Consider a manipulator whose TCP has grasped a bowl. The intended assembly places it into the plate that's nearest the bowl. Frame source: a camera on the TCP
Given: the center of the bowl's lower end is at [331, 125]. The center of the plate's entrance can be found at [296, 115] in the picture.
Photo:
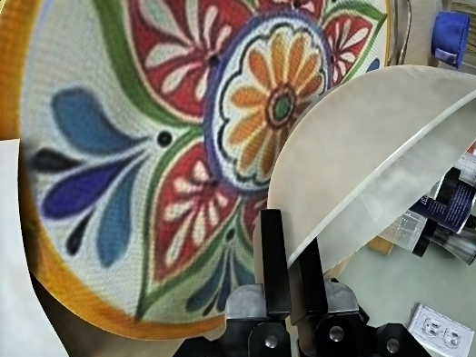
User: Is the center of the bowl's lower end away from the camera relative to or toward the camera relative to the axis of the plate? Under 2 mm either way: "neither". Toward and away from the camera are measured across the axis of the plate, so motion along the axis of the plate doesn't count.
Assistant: away
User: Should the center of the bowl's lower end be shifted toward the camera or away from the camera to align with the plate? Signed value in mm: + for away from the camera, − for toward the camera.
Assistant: -13.9
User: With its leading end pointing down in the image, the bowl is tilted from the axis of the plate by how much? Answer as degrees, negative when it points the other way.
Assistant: -25.2
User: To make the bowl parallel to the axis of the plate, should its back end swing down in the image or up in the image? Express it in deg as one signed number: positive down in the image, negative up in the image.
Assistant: -25.2
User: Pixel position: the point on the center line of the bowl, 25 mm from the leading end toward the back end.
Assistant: [362, 157]
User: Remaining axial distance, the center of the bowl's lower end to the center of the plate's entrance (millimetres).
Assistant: 13.6 mm
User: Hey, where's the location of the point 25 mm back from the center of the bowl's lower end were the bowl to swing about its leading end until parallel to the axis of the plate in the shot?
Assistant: [374, 139]
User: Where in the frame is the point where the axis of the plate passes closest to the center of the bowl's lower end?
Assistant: [319, 122]
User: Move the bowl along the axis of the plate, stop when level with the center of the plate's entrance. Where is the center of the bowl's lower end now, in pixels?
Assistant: [309, 118]
